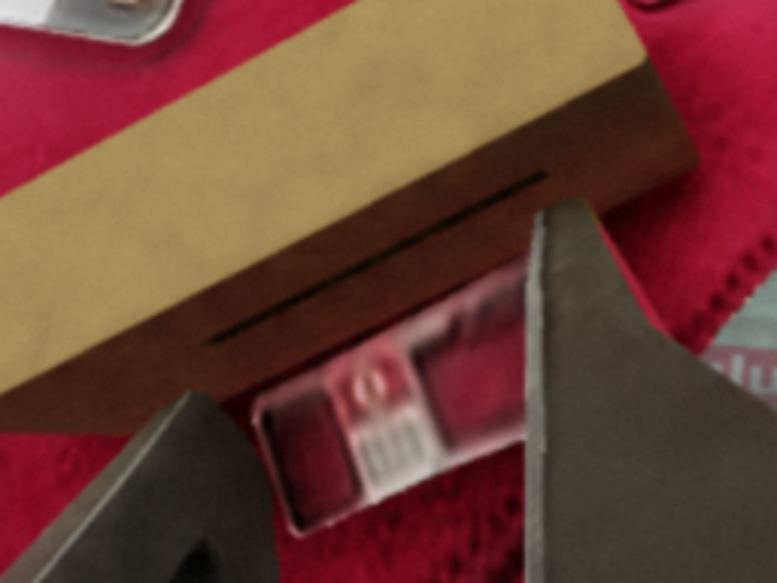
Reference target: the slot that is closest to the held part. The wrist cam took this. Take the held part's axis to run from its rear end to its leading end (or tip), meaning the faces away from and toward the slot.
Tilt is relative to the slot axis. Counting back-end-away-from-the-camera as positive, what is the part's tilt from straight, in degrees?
10 degrees

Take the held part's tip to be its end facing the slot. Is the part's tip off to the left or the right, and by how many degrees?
The left, 4°

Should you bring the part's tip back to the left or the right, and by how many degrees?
The right, 4°
